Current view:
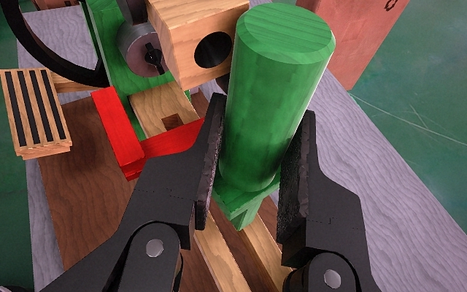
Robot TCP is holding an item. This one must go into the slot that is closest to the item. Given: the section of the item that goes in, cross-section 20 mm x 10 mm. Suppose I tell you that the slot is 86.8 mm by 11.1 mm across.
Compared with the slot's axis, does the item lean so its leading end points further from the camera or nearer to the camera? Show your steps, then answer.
Leading end at (234, 210)
50 mm back along its center line: (249, 158)
If it were straight, that would be at (247, 166)
The difference has a component of 8.6 px further from the camera
At about 2.39 px/mm, that's 8.6 / 2.39 = 3.6 mm
Its tail end leans asin(3.6 / 50) = 4° that way, so its leading end points nearer to the camera
Answer: Nearer
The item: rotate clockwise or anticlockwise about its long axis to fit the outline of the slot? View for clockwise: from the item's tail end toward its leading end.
Clockwise
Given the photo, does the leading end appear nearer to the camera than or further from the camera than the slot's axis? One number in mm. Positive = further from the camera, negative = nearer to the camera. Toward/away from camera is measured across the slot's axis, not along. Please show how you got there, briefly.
Leading end at (234, 210), slot at (226, 220)
Gap along the axis ≈ 3.3 mm
Pushed straight in, it lands at (233, 212)
Its miss has a component of 9.2 px further from the camera
Scale that way ≈ 1.88 px/mm
Offset = 9.2 / 1.88 = 4.9 mm
Answer: 4.9
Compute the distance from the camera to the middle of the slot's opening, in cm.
14.6 cm
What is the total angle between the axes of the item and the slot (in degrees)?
4
